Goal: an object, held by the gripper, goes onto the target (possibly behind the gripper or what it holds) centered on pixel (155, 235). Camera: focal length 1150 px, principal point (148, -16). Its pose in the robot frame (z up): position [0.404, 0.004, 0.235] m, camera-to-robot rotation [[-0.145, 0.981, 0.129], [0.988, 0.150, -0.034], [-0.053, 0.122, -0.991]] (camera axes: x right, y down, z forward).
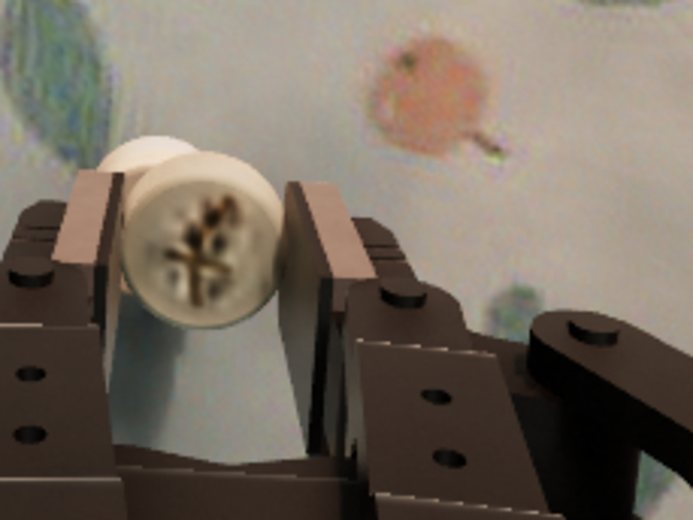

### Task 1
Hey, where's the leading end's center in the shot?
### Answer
(202, 226)

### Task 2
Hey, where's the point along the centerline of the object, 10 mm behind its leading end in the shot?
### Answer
(203, 253)

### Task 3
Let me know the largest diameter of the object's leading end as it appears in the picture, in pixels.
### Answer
162 px

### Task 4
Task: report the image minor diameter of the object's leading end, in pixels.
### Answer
153 px

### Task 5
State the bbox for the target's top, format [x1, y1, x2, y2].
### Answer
[81, 163, 228, 304]

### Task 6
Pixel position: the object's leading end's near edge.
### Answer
(209, 149)

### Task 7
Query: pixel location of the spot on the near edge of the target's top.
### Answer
(161, 163)

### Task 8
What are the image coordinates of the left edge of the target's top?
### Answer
(81, 228)

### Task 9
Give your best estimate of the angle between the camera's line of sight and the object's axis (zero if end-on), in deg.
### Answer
22 degrees

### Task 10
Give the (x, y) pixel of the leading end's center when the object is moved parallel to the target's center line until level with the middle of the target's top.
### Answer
(203, 197)

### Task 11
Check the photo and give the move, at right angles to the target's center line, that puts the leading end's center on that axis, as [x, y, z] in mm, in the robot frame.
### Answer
[7.4, -6.6, 0.0]

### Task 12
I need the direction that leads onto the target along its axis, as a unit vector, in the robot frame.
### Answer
[0.00, 0.00, -1.00]

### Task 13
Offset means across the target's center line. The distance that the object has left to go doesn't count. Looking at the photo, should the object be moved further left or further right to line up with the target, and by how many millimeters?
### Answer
Further left, 7.1 mm

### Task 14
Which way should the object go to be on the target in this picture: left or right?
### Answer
left

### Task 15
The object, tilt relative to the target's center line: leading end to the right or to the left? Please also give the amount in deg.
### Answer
left, 1 degree

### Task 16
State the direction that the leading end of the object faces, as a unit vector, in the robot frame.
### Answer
[-0.05, -0.02, -1.00]

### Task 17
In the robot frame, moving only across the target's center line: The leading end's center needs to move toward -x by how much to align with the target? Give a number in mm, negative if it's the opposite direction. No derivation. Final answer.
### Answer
-7.4

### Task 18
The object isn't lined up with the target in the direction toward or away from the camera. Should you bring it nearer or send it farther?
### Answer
Farther

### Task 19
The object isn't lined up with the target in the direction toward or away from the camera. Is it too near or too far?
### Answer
Too near
